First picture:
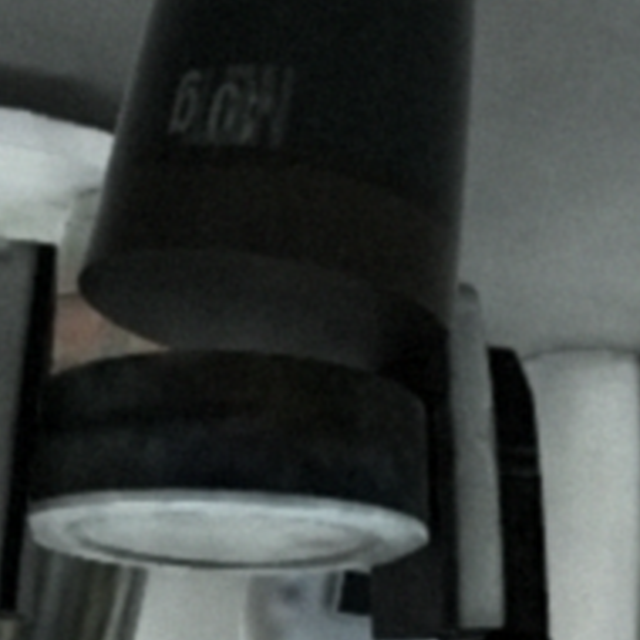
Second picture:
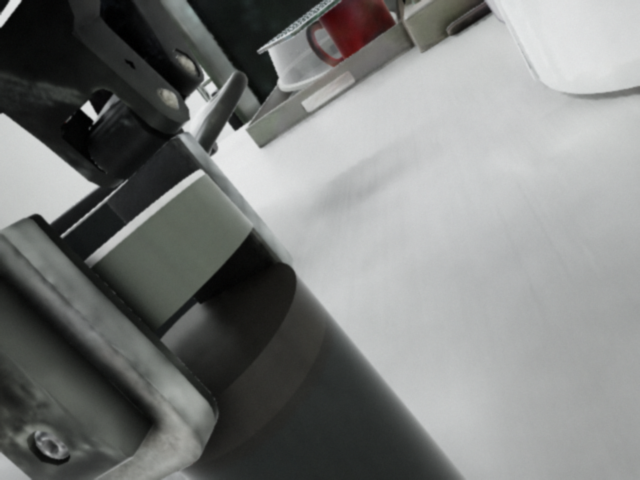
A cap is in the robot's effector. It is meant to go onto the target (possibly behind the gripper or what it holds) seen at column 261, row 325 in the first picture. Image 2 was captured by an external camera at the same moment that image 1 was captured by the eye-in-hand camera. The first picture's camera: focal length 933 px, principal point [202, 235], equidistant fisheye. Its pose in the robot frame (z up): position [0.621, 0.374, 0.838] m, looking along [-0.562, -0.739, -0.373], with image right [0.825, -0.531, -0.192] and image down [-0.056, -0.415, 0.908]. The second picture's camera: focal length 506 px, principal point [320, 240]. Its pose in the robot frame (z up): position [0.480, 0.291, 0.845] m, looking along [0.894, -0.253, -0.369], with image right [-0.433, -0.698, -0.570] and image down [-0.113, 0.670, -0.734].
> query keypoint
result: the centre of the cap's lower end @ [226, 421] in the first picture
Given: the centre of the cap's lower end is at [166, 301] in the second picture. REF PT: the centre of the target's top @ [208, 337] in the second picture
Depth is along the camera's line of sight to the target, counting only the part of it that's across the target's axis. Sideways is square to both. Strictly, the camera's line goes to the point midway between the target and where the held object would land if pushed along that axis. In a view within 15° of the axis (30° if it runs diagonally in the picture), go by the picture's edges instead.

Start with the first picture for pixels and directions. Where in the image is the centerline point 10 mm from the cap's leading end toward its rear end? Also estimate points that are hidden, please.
[223, 517]
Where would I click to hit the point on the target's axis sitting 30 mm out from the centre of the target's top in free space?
[207, 608]
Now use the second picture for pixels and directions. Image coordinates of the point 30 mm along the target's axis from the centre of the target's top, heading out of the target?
[88, 215]
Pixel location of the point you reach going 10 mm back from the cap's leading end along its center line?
[124, 260]
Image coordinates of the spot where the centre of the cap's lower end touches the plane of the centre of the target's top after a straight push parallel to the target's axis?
[207, 343]
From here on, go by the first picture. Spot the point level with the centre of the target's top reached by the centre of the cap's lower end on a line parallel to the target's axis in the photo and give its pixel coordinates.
[245, 322]
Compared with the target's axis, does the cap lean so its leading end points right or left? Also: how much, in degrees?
8° left
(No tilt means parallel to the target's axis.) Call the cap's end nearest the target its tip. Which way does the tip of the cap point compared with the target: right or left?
Left
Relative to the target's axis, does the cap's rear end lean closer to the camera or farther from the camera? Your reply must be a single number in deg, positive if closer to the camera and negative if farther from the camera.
6
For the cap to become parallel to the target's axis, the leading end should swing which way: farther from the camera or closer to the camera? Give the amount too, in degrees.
6° closer
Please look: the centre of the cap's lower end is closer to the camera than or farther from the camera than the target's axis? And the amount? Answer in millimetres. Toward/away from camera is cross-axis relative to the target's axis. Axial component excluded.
0 mm
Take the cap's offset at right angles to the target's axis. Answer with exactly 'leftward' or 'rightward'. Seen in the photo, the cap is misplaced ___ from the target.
leftward
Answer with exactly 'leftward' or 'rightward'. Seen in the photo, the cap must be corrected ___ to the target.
rightward
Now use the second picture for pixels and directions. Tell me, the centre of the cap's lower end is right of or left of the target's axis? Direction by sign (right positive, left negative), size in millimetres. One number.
-1
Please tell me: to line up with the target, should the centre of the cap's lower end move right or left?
right
